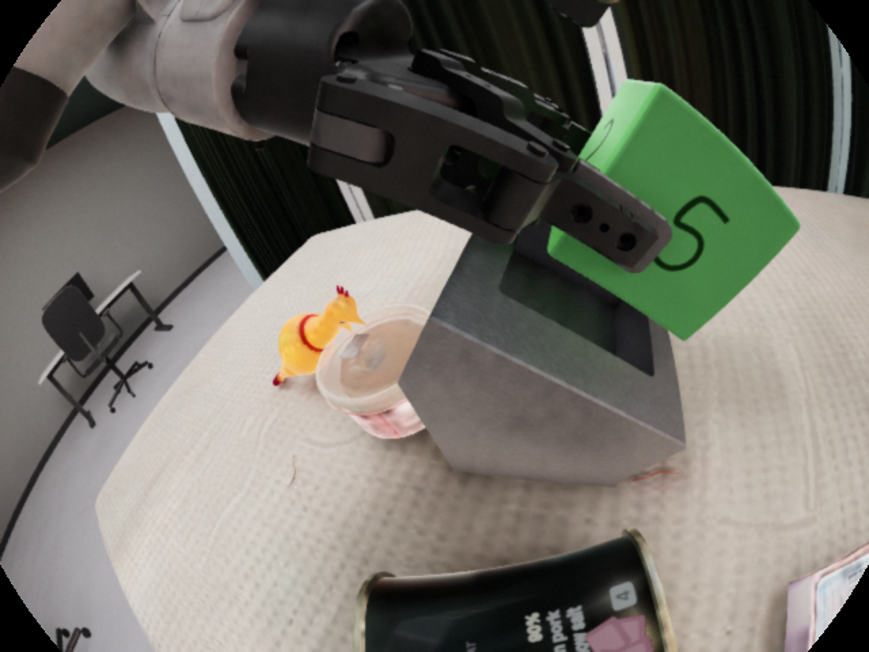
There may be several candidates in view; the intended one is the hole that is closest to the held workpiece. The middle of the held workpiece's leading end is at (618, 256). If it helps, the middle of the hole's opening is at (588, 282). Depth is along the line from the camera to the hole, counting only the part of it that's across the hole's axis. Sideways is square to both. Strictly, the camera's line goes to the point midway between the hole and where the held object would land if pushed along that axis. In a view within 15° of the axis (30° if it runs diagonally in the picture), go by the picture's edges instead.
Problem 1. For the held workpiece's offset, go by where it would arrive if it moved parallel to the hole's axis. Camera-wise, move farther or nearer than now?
Nearer

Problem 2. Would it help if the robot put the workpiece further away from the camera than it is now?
No

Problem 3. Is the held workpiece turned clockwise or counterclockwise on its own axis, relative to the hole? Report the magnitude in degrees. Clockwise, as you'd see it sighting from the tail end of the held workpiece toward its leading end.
Counterclockwise, 1 degree

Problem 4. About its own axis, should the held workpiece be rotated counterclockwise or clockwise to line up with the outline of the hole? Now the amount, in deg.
Clockwise, 1 degree

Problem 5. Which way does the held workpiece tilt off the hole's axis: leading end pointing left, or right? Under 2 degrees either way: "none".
none

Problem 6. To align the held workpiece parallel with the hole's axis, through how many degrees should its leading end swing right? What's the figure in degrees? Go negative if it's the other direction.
+1
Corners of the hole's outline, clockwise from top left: (523, 207), (640, 278), (660, 382), (498, 291)
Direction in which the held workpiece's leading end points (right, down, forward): [-0.32, 0.59, 0.74]
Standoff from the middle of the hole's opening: 15.7 mm
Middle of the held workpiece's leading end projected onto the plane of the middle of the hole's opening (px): (599, 279)
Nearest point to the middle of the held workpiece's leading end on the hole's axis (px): (608, 258)
